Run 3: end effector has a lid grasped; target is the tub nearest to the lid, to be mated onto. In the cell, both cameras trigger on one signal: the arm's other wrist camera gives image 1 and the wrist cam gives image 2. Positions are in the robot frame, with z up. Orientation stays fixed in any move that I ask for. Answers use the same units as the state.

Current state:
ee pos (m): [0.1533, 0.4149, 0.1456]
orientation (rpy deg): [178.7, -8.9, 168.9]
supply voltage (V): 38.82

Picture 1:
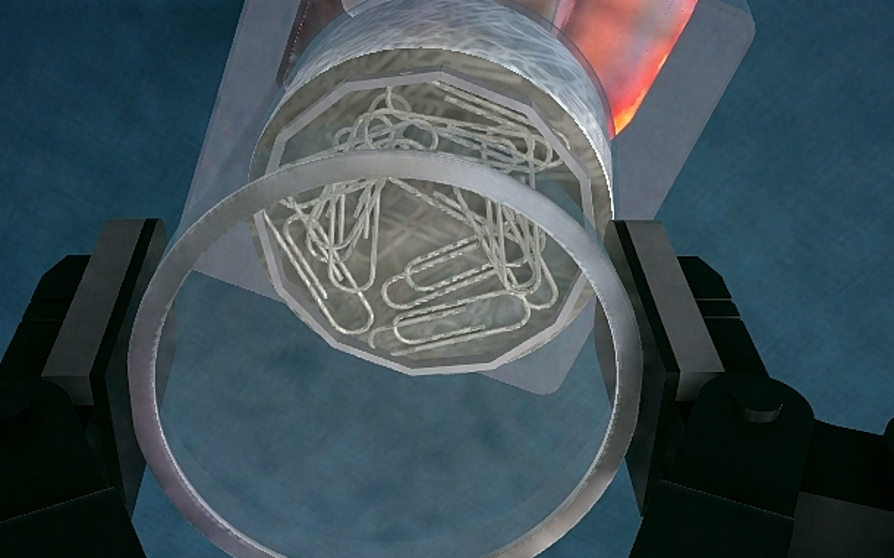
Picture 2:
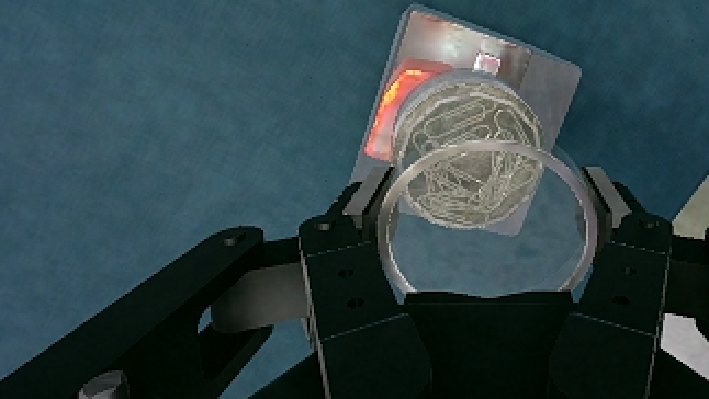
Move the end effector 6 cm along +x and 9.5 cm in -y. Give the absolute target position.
[0.2133, 0.3199, 0.1456]
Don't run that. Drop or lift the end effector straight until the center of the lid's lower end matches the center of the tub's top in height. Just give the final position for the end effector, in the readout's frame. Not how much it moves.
[0.1533, 0.4149, 0.1099]
